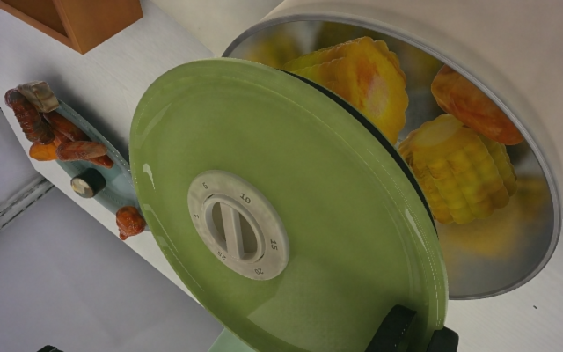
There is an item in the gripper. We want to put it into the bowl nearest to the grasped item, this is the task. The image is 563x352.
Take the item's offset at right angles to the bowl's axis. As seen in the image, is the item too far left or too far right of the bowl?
Too far left
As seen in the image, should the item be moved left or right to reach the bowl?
Right
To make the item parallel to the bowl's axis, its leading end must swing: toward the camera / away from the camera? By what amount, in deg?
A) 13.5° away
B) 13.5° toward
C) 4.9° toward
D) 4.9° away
B
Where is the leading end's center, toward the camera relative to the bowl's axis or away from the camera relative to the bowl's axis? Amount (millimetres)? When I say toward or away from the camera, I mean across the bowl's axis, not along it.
Away, 17.5 mm
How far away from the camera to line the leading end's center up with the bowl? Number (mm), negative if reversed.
-17.5
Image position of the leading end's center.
(281,219)
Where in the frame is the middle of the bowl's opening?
(352,184)
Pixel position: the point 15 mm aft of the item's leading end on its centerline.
(255,244)
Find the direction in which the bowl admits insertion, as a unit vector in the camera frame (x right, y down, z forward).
[0.56, -0.65, 0.51]
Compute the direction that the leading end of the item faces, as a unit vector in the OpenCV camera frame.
[0.57, -0.46, 0.68]
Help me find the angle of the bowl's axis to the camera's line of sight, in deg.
54.5°
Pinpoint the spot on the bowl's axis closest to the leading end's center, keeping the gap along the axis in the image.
(325,221)
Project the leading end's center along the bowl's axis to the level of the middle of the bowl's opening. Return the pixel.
(308,186)
